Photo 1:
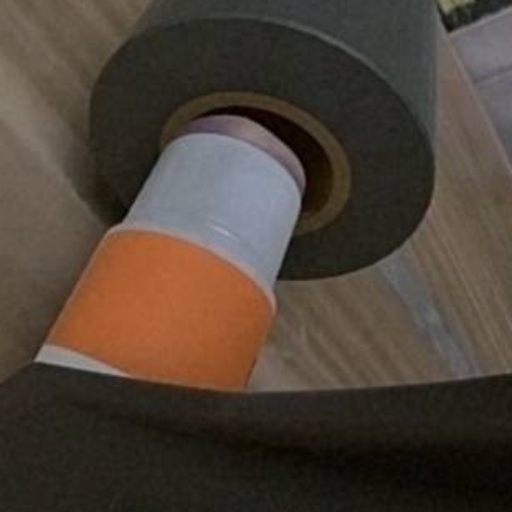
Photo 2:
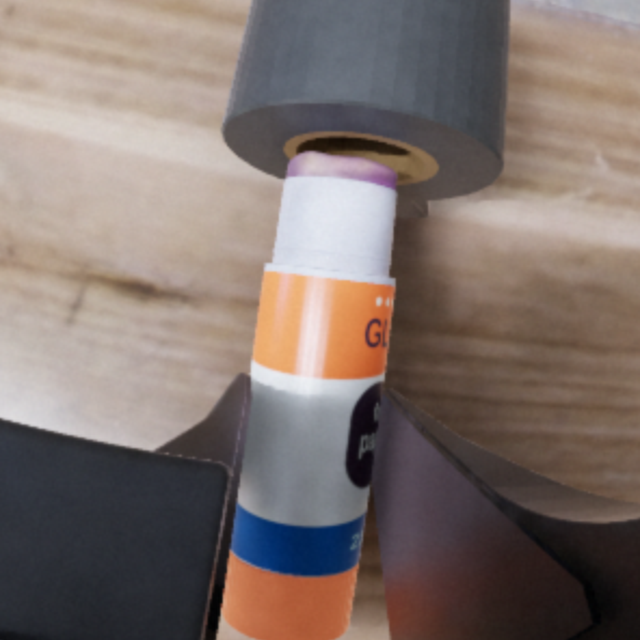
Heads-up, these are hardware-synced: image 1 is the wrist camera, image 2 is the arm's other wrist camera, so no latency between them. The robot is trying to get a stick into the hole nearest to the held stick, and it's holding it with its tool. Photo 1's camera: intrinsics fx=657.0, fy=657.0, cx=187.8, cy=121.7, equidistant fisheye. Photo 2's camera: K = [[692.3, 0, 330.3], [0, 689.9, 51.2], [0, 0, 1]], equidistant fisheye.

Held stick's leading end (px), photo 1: [240, 159]
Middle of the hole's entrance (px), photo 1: [252, 171]
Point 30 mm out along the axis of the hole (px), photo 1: [200, 314]
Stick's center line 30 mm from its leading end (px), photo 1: [171, 312]
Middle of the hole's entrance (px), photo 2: [360, 160]
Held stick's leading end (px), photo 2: [343, 161]
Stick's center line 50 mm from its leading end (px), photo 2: [314, 391]
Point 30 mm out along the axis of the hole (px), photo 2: [340, 296]
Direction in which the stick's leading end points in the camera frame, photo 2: [0.12, -0.93, 0.34]
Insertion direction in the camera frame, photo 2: [0.15, -0.88, 0.46]
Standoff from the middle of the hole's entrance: 1.0 mm
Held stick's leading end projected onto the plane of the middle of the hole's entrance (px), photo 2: [344, 157]
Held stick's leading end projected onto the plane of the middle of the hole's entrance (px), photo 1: [242, 155]
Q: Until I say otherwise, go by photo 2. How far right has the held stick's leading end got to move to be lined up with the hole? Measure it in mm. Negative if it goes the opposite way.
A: +3.7
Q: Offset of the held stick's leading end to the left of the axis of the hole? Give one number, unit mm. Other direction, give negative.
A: +3.7
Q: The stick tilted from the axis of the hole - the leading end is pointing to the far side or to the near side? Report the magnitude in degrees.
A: Near side, 7.5°
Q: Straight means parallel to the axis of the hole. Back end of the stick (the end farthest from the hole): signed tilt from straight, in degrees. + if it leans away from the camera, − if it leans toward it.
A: 7.5°
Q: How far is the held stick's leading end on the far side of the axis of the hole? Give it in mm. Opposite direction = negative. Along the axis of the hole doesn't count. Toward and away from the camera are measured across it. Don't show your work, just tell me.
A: -0.8
